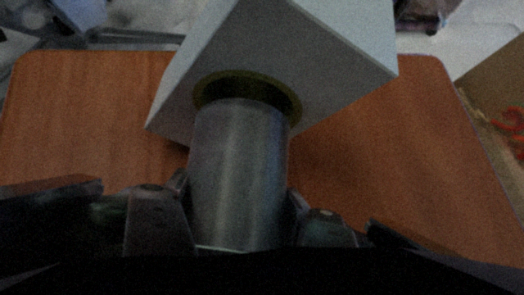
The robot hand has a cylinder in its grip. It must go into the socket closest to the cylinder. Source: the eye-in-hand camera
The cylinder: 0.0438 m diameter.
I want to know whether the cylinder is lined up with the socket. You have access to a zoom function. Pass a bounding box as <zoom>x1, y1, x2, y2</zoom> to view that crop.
<zoom>110, 30, 360, 280</zoom>
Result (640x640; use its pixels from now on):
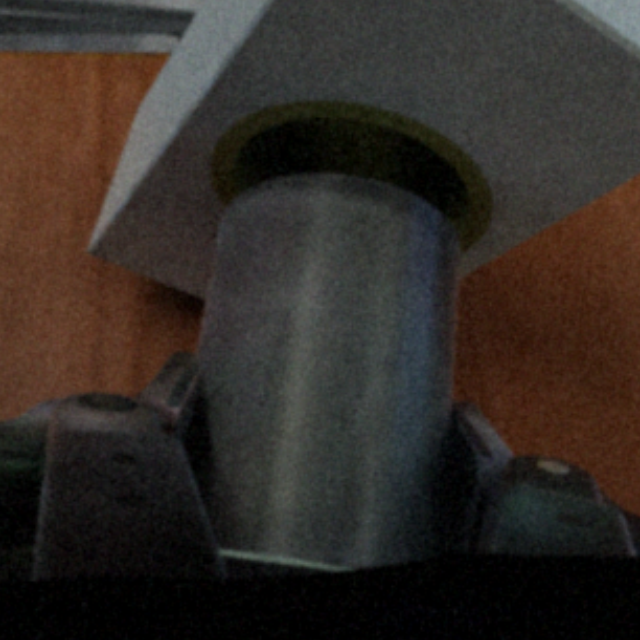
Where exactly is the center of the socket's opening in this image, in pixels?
[350, 199]
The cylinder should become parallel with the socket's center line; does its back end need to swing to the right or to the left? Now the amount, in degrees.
3° left
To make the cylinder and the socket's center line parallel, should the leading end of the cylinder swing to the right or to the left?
right
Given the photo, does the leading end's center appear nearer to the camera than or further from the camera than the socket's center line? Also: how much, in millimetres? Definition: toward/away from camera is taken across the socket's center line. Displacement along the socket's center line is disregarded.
2.5 mm further
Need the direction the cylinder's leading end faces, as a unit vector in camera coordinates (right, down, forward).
[0.08, -0.88, 0.47]
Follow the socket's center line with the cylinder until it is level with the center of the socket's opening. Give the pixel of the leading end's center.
[348, 206]
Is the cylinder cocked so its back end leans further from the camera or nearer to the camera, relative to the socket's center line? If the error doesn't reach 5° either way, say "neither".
neither
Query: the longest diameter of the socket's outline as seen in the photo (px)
242
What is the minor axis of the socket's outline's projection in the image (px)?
139
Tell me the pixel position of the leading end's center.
[340, 244]
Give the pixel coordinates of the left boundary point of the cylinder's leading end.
[220, 227]
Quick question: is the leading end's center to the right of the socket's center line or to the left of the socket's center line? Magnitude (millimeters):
0.2 mm left
